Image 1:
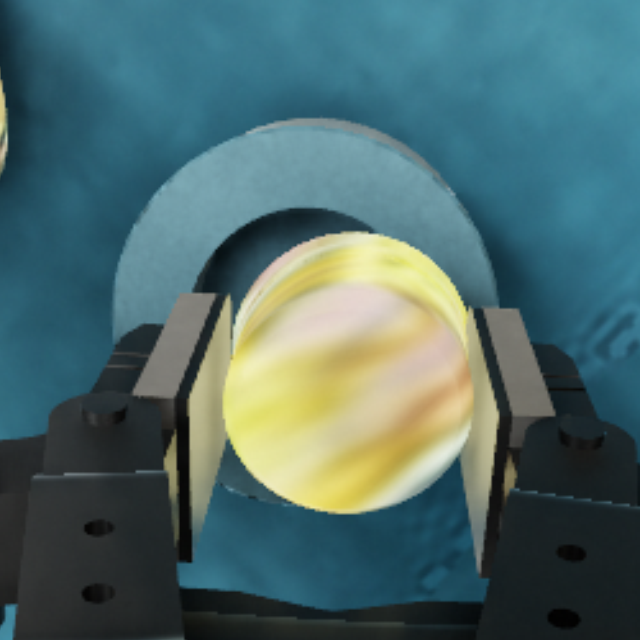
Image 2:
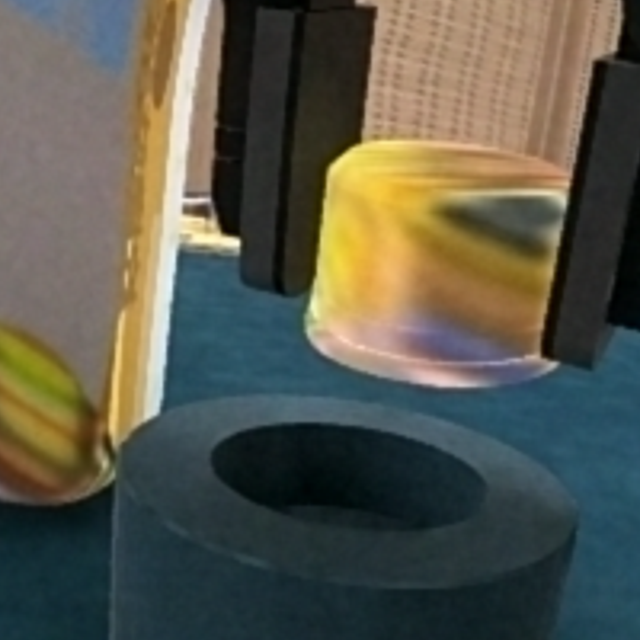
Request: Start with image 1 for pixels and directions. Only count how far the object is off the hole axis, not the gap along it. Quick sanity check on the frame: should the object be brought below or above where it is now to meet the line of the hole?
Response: Below
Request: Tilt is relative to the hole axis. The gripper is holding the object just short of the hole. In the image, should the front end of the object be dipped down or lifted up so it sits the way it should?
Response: down
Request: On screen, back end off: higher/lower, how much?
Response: Lower, 9.0°
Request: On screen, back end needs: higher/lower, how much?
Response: Higher, 9.0°
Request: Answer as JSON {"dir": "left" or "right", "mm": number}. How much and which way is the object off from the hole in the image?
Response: {"dir": "right", "mm": 8}
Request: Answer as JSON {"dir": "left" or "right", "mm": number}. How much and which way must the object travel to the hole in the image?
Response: {"dir": "left", "mm": 8}
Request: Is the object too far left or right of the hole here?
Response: right
